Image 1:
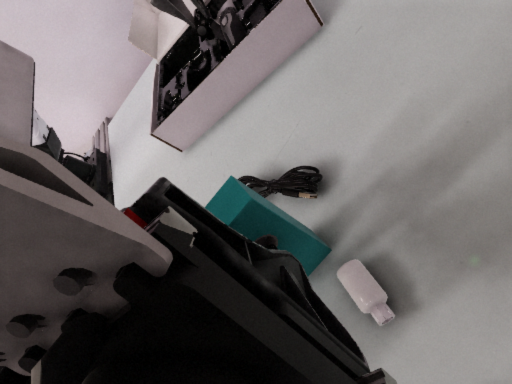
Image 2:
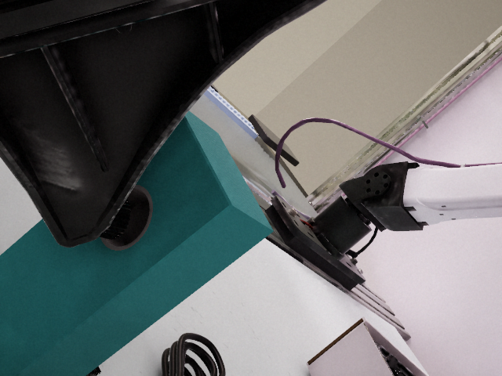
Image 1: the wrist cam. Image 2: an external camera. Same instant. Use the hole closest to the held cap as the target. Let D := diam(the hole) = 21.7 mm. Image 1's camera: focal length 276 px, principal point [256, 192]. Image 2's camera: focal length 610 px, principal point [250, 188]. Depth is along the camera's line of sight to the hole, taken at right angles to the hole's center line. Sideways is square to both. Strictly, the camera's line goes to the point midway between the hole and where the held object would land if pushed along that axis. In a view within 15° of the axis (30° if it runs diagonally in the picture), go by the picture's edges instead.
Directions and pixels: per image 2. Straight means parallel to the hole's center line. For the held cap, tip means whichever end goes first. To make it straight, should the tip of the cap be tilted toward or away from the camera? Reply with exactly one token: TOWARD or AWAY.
AWAY
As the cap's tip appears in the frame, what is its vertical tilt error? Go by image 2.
Tip tilted up
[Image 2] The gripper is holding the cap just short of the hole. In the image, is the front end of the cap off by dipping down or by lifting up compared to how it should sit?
up
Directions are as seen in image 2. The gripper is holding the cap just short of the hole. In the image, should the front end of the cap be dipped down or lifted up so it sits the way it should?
down
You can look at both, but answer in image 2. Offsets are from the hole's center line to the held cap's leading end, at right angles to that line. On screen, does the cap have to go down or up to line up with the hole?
Up
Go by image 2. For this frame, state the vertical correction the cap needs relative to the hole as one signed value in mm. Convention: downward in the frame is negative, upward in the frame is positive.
+1.4 mm
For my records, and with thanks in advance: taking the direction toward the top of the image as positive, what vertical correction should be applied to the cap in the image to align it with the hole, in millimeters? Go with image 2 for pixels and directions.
+1.4 mm
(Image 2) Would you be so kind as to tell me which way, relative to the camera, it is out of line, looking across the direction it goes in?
Away from the camera
